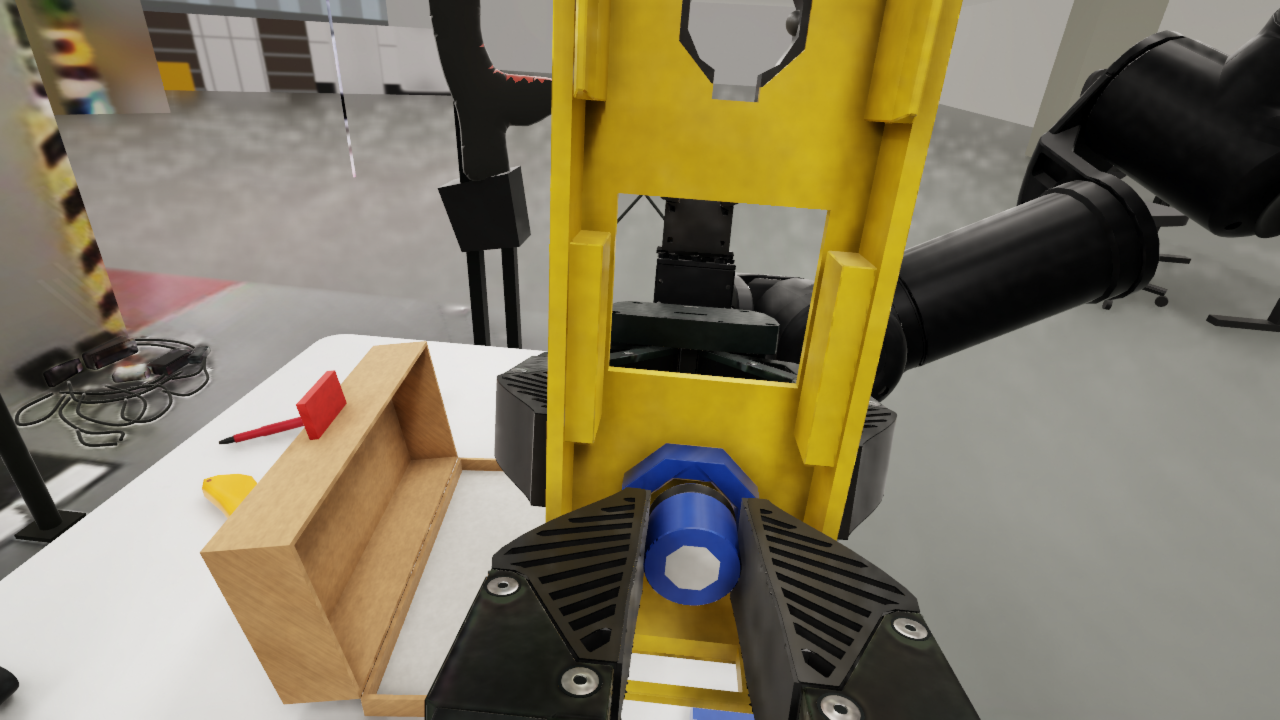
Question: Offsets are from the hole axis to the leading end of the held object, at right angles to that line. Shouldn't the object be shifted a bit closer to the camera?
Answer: No
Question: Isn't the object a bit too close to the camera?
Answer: Yes
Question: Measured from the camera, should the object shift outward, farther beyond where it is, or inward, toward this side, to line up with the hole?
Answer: Outward
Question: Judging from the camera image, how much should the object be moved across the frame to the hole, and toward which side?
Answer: 1 mm toward the left
